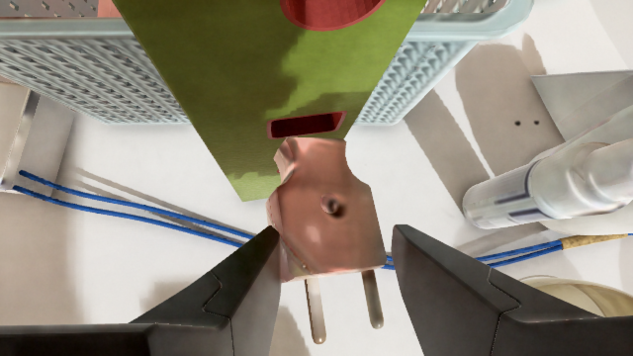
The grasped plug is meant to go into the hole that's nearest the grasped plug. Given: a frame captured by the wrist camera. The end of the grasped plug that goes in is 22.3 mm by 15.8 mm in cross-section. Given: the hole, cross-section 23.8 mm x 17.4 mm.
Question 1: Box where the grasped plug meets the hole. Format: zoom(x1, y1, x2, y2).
zoom(170, 30, 490, 350)
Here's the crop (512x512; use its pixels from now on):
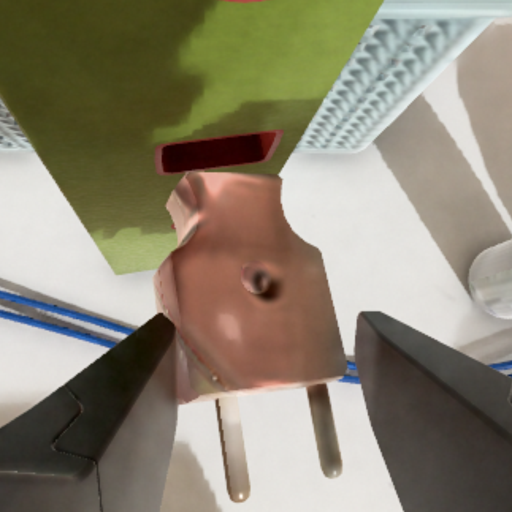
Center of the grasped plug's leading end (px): x=222, y=186
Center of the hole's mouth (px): x=217, y=154
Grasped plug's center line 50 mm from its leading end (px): x=266, y=435
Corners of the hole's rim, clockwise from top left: x=161, y=145, x=278, y=131, x=264, y=160, x=162, y=174
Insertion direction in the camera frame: [-0.18, -0.97, 0.19]
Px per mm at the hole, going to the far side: 1.6
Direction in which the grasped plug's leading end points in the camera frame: [-0.17, -0.92, 0.36]
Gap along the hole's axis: 7.4 mm
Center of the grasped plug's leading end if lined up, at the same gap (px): x=223, y=186
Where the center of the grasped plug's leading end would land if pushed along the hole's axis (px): x=216, y=153
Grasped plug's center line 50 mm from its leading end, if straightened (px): x=266, y=431

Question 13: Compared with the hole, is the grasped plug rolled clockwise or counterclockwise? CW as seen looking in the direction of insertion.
Clockwise

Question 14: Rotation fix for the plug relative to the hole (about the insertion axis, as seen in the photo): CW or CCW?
CCW

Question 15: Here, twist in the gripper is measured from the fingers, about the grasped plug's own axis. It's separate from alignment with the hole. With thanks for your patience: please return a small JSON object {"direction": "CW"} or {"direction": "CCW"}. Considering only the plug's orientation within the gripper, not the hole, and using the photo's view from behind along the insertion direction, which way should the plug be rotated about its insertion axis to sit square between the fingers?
{"direction": "CCW"}

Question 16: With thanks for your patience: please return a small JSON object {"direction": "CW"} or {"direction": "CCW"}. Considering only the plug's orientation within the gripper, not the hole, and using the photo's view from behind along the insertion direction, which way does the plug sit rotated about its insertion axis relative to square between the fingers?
{"direction": "CW"}

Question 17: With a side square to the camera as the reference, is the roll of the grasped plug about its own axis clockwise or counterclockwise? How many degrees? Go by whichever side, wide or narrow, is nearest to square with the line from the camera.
Clockwise, 23.9°

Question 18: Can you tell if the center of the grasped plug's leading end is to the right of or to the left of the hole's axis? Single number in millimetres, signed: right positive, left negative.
-0.2

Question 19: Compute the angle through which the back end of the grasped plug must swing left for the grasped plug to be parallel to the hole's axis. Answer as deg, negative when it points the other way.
-0.2

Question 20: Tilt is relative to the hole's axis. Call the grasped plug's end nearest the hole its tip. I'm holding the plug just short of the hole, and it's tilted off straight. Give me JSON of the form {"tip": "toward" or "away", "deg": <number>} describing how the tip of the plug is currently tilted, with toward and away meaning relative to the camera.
{"tip": "away", "deg": 9.9}
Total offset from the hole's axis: 0.4 mm
